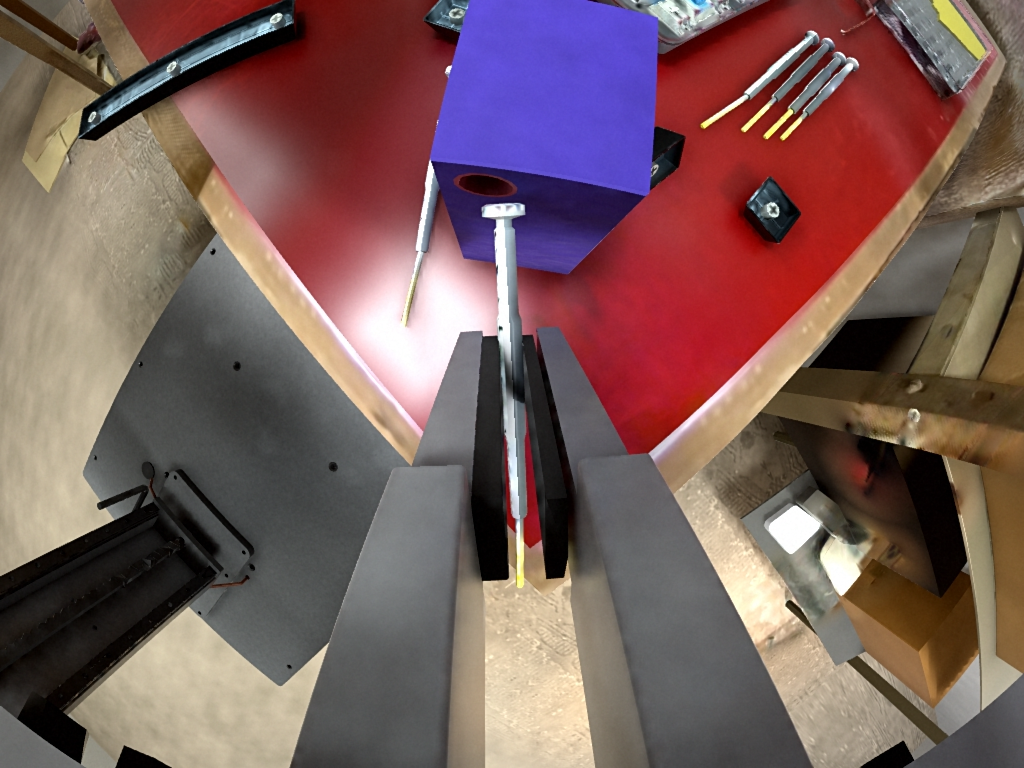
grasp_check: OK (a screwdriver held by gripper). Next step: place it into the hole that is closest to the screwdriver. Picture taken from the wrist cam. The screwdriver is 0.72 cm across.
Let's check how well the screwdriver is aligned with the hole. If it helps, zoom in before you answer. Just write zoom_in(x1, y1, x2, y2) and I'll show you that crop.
zoom_in(400, 100, 690, 390)
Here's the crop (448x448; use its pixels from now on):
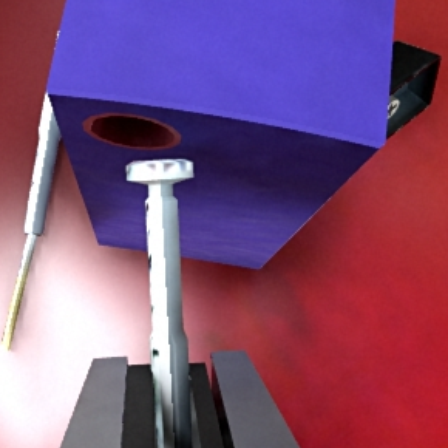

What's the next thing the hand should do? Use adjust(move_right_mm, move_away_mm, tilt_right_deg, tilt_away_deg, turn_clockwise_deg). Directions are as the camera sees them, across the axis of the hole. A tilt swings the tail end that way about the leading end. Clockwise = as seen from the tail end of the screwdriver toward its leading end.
adjust(-3.4, 0.0, -12, -18, 0)

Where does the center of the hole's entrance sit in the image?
(131,132)

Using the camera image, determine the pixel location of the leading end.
(159,160)

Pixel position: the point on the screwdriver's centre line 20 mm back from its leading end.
(167,339)

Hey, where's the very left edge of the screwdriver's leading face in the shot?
(125,161)

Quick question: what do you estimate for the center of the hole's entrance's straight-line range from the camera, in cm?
7.7 cm

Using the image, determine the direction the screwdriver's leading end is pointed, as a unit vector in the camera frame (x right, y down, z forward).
[-0.04, -0.92, -0.39]
